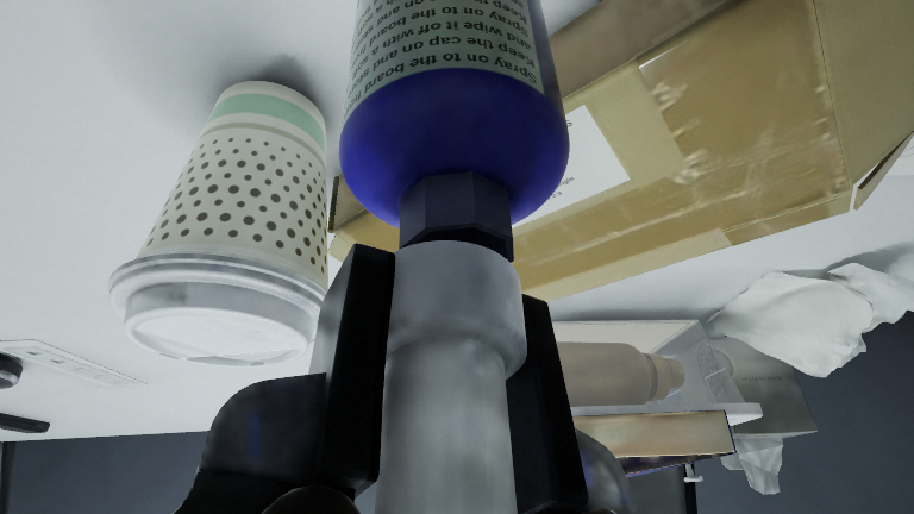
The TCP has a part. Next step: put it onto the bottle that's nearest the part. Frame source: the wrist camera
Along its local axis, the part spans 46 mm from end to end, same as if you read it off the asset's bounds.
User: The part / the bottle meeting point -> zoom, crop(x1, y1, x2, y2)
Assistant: crop(290, 124, 680, 514)
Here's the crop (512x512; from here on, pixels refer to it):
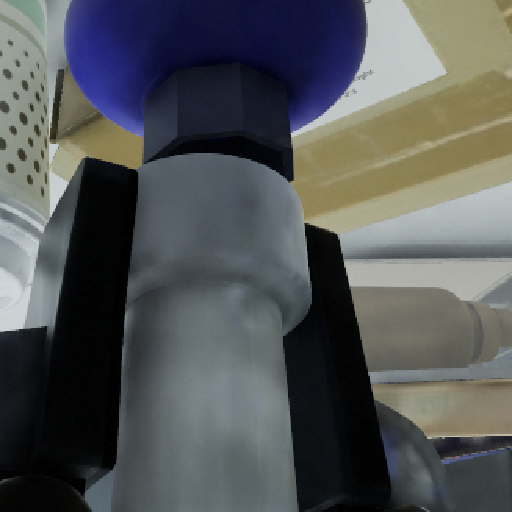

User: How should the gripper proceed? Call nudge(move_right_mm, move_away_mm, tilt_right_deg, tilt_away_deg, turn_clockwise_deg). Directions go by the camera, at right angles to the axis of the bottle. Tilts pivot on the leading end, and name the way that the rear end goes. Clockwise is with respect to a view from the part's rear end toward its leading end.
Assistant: nudge(3.0, 0.1, 0, 12, 0)

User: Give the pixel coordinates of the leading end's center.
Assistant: (202, 218)

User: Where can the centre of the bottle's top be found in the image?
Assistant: (221, 172)

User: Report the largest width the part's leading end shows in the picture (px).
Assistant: 201 px

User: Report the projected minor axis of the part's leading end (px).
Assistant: 121 px

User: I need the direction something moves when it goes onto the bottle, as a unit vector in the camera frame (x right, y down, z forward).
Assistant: [-0.04, -0.87, 0.49]

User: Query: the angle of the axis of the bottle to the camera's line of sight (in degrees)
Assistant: 61°

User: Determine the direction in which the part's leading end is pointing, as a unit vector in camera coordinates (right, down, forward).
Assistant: [-0.03, -0.76, 0.65]

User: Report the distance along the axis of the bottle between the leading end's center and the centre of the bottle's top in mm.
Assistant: 8 mm

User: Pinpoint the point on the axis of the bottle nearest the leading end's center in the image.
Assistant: (223, 218)

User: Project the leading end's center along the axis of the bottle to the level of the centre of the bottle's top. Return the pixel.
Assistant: (201, 173)
